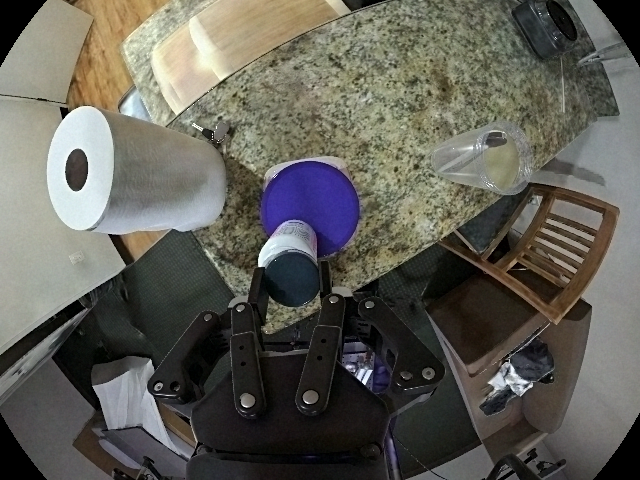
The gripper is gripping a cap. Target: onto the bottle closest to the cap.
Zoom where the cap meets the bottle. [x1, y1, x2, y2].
[240, 200, 360, 320]
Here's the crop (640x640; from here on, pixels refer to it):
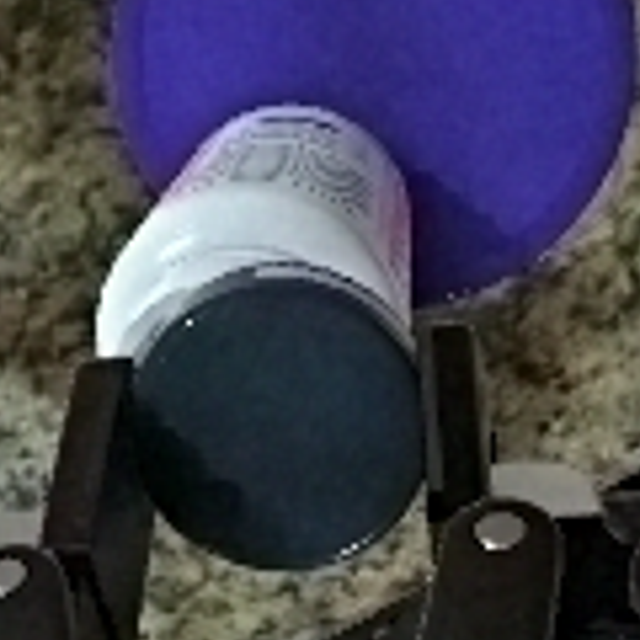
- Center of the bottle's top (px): [230, 401]
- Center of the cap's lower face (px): [286, 401]
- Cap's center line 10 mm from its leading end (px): [279, 427]
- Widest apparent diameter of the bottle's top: 254 px
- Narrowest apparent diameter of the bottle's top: 229 px
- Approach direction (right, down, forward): [-0.01, -0.25, 0.97]
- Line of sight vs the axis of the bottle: 24°
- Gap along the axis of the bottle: 0.0101 m
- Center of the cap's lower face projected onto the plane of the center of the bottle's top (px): [292, 373]

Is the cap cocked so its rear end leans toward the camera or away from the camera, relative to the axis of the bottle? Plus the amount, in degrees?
Toward, 3°

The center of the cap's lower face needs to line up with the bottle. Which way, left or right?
Left

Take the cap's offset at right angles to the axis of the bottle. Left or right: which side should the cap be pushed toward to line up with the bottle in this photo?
left

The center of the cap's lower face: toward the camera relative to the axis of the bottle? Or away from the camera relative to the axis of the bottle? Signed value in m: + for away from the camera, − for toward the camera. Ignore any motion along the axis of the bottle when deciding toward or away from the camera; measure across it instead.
-0.0068

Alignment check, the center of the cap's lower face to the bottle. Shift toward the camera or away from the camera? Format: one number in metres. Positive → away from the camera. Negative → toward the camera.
0.0068
